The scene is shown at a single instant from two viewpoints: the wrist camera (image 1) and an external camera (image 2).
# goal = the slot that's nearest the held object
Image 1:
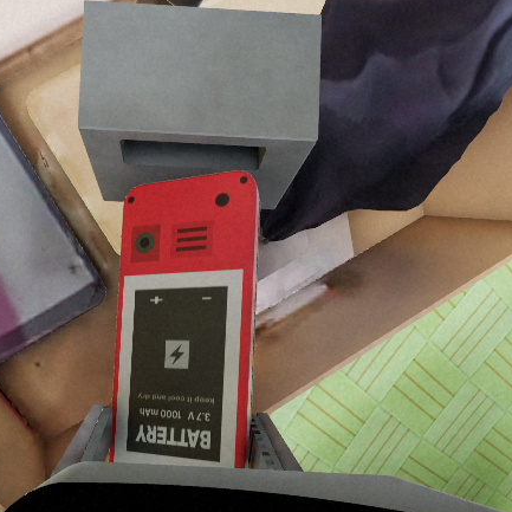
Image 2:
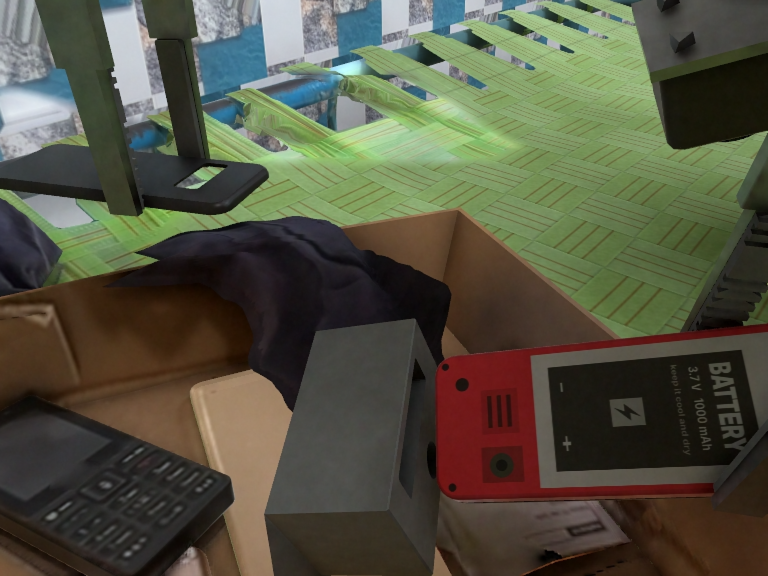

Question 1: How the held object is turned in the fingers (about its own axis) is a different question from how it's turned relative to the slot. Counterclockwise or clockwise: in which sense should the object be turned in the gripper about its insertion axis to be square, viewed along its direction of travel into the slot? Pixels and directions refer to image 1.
Clockwise
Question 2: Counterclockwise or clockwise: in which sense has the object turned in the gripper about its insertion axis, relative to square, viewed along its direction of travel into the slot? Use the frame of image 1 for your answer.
Counterclockwise
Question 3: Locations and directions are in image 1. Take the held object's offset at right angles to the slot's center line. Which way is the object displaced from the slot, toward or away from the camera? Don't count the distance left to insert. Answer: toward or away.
away
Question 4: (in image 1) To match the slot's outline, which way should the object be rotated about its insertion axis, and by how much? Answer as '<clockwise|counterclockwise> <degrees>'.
clockwise 20.7
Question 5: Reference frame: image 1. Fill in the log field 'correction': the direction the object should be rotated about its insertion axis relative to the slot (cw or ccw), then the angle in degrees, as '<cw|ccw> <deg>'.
cw 20.7
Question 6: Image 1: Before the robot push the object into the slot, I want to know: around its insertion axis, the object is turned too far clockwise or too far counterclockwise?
Too far counterclockwise
